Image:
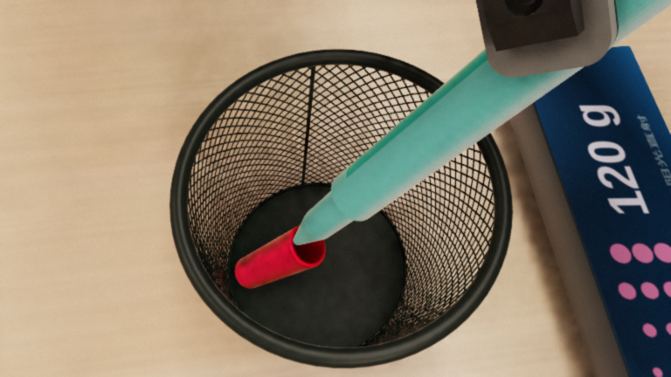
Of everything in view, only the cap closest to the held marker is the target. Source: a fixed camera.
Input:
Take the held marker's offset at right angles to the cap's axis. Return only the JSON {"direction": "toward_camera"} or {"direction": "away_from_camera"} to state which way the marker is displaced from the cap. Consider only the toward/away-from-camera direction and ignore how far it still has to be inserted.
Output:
{"direction": "toward_camera"}
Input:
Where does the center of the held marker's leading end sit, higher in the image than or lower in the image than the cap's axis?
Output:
higher
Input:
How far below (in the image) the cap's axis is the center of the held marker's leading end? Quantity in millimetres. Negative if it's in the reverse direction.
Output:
-3.1
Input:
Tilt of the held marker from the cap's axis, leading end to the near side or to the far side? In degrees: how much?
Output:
far side, 2°
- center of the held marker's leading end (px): [296, 241]
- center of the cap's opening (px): [308, 245]
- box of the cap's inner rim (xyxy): [293, 227, 323, 263]
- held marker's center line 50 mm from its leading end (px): [381, 175]
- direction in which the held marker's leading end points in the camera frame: [-0.54, 0.45, 0.71]
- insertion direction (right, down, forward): [-0.63, 0.35, 0.70]
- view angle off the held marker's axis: 38°
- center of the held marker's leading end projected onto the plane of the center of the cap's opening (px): [290, 244]
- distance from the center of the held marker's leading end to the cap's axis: 8.0 mm
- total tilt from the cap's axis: 8°
